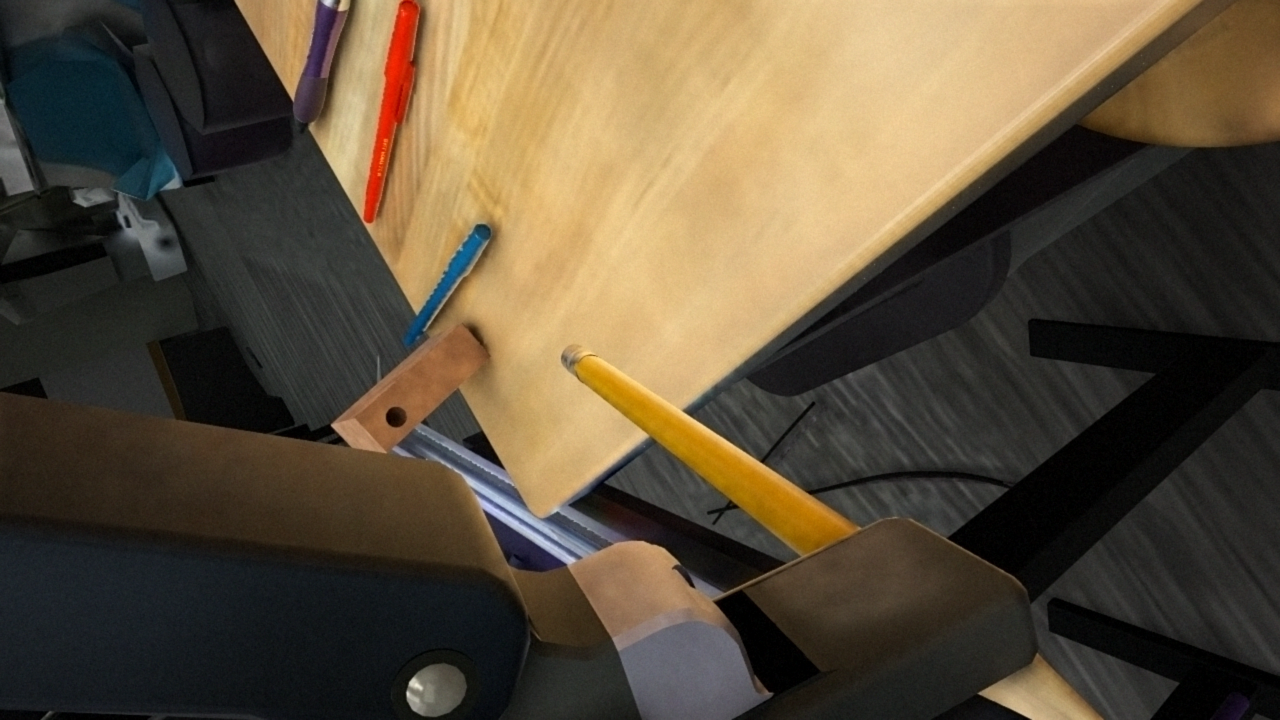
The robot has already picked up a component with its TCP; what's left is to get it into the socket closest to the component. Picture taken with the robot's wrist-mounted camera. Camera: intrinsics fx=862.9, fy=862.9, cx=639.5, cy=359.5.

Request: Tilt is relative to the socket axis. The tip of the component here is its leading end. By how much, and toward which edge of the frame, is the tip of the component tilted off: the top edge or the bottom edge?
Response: 15° toward the top edge
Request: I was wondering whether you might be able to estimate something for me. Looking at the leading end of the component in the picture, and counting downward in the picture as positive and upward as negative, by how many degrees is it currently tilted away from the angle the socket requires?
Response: -15°
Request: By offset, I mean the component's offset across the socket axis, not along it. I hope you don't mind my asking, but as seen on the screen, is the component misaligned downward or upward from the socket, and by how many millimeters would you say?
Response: Upward, 4 mm
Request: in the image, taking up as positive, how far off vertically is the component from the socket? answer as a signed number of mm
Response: +4 mm
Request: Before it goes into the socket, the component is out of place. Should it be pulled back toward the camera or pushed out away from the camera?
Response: Pushed out
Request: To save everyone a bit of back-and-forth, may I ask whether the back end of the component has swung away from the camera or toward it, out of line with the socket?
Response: Toward
